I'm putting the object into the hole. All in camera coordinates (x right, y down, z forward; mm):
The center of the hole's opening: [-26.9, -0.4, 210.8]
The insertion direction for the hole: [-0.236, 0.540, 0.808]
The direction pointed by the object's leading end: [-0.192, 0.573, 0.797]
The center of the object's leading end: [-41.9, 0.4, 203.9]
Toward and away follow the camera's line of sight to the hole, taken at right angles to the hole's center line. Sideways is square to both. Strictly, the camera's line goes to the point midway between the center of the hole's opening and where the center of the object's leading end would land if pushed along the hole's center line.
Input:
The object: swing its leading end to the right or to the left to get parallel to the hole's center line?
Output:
left
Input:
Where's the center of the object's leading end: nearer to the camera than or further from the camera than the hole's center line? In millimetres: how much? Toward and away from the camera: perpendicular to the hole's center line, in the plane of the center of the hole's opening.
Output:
nearer, 5.5 mm
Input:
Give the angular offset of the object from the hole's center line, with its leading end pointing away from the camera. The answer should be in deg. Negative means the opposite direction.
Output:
-2
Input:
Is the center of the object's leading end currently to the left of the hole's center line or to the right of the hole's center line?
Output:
left
